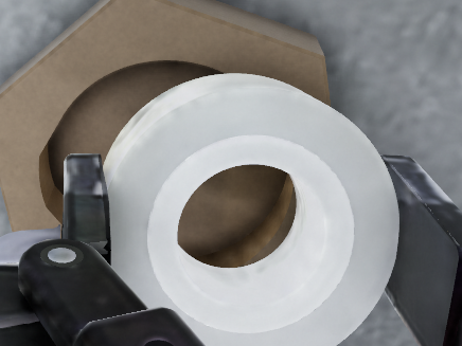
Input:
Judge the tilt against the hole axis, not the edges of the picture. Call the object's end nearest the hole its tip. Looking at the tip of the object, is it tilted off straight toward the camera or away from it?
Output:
Away
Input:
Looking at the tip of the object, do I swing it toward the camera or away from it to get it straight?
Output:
Toward
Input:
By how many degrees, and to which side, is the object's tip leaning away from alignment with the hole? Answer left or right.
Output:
9 degrees, left
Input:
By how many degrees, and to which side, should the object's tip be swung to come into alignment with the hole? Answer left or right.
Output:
9 degrees, right
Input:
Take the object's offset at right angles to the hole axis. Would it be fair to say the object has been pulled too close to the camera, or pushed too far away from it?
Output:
pulled
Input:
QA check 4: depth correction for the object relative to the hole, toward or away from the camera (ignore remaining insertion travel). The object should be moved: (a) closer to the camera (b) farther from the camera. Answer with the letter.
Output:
b
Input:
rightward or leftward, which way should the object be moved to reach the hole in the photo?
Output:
leftward
